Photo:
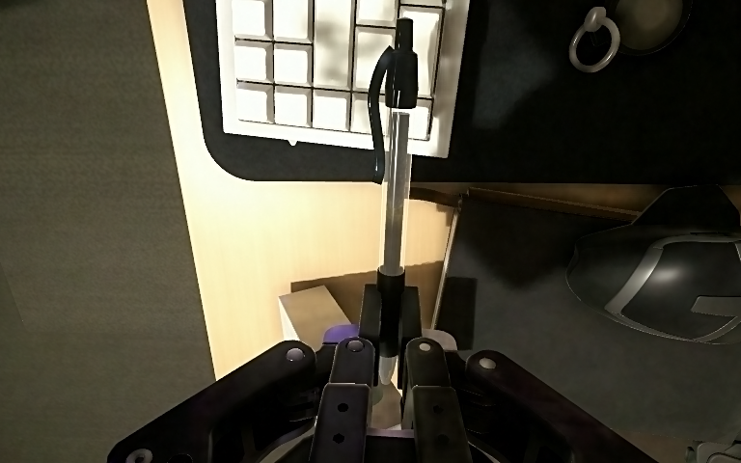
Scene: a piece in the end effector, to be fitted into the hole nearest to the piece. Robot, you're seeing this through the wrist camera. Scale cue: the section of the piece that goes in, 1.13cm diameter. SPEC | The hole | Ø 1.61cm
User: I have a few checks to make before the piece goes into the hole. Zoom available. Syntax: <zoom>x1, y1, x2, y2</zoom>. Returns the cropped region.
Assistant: <zoom>330, 300, 460, 430</zoom>
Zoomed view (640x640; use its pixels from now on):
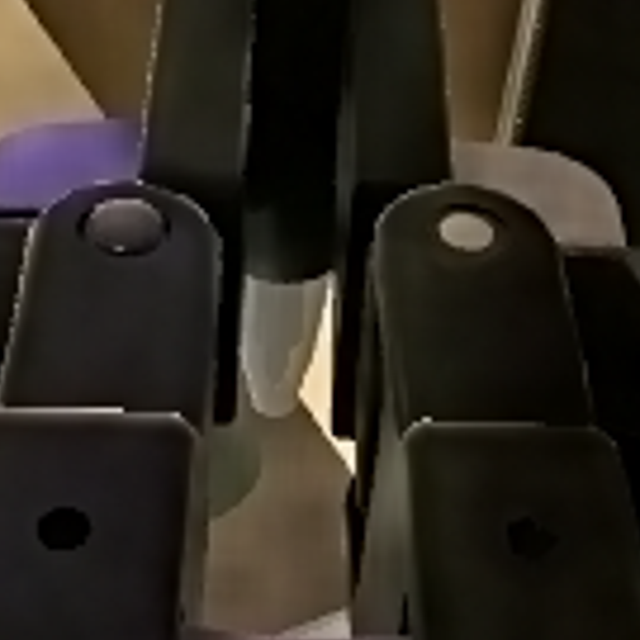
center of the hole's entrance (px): (173, 460)
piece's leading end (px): (273, 403)
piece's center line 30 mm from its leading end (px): (288, 117)
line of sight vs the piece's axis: 49 degrees
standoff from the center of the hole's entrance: 0.87 cm
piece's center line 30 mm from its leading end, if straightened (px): (264, 118)
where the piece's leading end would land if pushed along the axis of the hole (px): (276, 478)
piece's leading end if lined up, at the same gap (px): (168, 385)
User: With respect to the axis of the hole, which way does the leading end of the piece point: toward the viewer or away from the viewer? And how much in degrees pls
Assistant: 0 degrees
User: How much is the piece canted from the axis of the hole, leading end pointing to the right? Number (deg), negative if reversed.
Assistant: -4
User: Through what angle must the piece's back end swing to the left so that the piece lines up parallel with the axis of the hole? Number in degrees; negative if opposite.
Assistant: 4
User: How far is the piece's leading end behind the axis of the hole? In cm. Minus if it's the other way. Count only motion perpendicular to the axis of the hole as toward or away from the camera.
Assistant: -0.29
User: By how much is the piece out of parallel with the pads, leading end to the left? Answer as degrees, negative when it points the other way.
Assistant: 0
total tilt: 4 degrees
